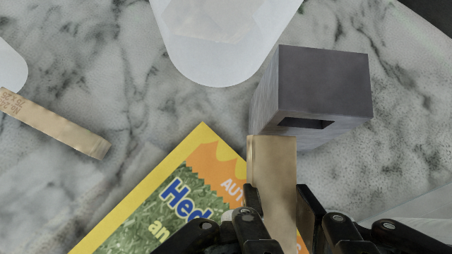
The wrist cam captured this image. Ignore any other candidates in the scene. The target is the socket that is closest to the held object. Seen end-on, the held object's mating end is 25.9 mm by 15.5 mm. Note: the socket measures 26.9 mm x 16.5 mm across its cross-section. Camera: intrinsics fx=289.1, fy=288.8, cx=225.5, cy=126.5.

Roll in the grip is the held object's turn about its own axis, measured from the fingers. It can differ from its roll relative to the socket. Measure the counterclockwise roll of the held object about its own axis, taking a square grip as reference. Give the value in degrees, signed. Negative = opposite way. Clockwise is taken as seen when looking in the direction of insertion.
-8
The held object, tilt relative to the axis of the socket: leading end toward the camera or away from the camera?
Toward
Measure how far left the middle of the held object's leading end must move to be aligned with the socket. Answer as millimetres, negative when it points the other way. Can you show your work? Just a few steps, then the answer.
Leading end at (270, 135), socket at (304, 123)
Gap along the axis ≈ 4.7 mm
Pushed straight in, it lands at (270, 127)
Its miss has a component of 34.0 px left
Scale that way ≈ 1.81 px/mm
Offset = 34.0 / 1.81 = 18.8 mm
Answer: -18.8
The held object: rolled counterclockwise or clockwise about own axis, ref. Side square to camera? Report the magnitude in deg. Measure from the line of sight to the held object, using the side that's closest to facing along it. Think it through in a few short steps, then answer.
Across its leading end, its midline runs from (249, 135) to (291, 136)
Square to the camera, that would run from (248, 135) to (293, 136)
So it's rolled about 17° clockwise
Answer: Clockwise, 17°
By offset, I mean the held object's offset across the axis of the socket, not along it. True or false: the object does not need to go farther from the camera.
True
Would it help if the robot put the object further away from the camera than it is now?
No
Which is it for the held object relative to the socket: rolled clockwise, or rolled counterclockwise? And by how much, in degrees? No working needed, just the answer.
Clockwise, 4°
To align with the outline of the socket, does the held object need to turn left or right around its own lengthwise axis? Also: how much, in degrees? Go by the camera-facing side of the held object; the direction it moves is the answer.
Left, 4°
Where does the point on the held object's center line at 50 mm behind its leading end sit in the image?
(269, 223)
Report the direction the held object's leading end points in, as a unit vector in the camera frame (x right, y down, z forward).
[0.02, -1.00, 0.05]
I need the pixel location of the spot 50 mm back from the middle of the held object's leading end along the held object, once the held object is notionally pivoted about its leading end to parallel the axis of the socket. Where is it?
(269, 226)
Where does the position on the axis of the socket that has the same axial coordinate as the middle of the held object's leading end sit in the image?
(305, 131)
